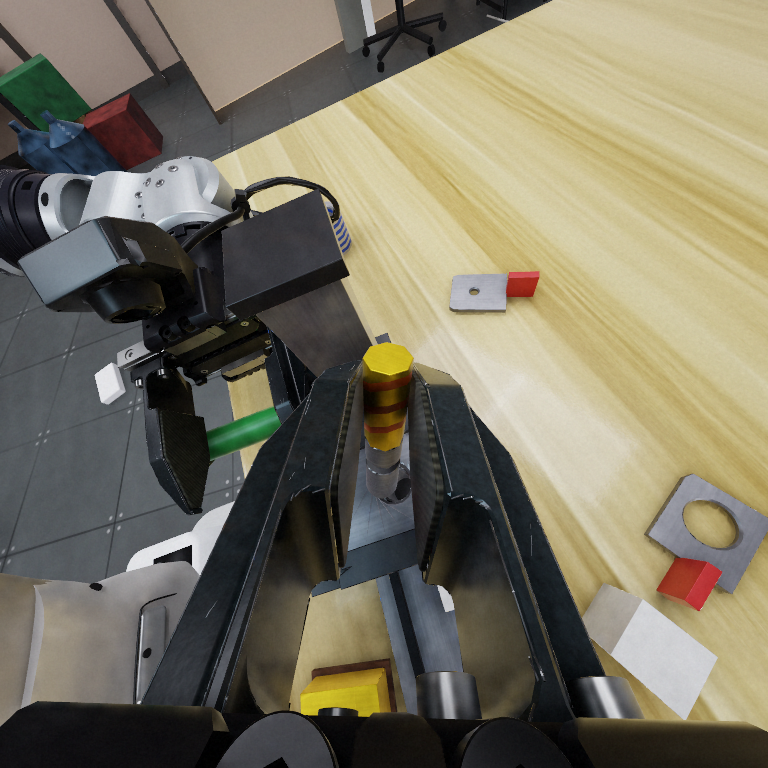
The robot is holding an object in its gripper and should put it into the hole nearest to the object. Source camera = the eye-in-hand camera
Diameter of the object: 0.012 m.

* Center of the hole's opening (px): (392, 482)
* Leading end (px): (381, 486)
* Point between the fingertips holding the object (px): (386, 368)
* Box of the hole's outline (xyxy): [374, 463, 412, 503]
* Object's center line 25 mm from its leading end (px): (383, 451)
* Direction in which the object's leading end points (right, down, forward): [-0.03, 0.71, 0.71]
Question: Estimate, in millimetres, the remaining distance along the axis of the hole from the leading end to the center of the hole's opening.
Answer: Hard to tell when looking along the axis: roughly 6 to 20 mm. A look from the side would help.
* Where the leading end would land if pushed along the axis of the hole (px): (386, 488)
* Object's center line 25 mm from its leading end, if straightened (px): (363, 477)
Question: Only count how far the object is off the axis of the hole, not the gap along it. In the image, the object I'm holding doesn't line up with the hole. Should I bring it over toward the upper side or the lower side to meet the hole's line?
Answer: upper
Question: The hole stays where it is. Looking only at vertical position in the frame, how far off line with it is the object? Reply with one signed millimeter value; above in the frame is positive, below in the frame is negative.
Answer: -2.0 mm
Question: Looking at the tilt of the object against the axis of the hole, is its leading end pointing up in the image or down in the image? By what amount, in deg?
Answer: 20° down
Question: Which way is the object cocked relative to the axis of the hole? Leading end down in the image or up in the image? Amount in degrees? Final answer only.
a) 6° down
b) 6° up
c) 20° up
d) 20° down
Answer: d
